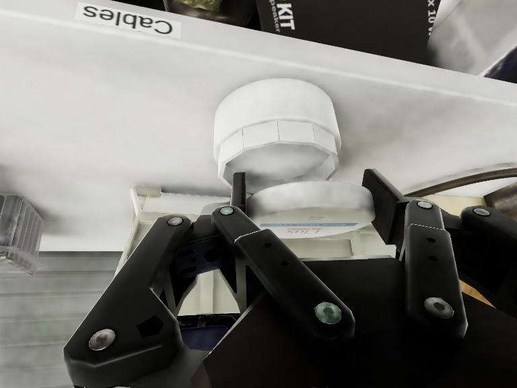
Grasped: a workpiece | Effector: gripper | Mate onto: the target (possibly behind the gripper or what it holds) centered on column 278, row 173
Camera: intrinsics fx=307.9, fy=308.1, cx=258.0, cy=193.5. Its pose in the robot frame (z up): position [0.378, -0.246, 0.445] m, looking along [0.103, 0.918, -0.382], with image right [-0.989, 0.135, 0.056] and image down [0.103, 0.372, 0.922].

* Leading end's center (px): (306, 202)
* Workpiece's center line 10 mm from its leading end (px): (307, 221)
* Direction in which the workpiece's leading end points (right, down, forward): [-0.04, -0.94, 0.33]
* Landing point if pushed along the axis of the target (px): (303, 185)
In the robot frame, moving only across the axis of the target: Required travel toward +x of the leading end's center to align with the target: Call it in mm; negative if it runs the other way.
12
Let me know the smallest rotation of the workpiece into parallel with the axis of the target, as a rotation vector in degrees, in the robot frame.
[3, -2, 0]
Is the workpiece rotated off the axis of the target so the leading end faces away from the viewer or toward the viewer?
Toward
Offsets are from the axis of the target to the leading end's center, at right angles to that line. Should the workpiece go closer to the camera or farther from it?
Closer
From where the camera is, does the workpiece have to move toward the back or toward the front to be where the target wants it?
front
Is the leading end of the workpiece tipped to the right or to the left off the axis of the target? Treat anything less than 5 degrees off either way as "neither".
neither
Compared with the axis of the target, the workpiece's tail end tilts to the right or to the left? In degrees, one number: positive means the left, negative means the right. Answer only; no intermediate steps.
2
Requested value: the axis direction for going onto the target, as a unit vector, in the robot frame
[0.00, 0.00, -1.00]
